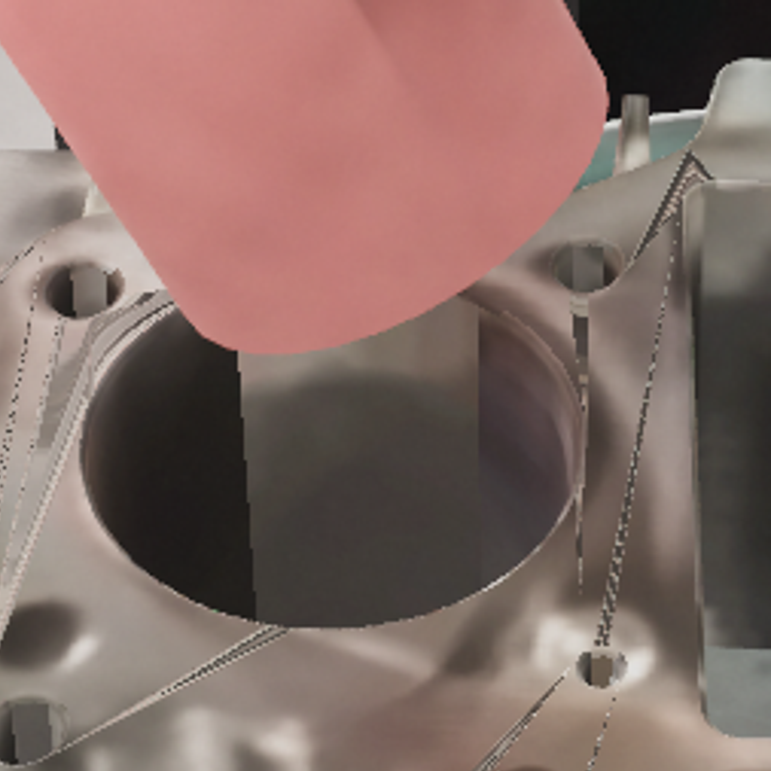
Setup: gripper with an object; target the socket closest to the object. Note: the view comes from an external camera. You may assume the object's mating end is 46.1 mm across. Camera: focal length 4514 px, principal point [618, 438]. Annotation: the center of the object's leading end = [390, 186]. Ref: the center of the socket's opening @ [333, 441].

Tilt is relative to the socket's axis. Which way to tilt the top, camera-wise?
Toward the camera.
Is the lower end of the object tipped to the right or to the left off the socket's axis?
Right
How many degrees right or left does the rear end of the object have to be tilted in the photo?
25.5° right.
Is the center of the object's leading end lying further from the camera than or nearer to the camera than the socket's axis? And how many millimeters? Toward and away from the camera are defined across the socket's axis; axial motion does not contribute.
Further, 13.2 mm
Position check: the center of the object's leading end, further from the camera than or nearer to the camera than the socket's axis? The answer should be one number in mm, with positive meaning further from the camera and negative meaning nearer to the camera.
13.2
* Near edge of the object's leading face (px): [381, 332]
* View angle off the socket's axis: 44.2 degrees
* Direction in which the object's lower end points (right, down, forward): [0.43, 0.71, 0.56]
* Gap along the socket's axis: 21.0 mm
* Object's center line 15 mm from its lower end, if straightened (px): [386, 68]
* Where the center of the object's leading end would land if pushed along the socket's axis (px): [395, 342]
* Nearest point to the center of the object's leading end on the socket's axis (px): [325, 284]
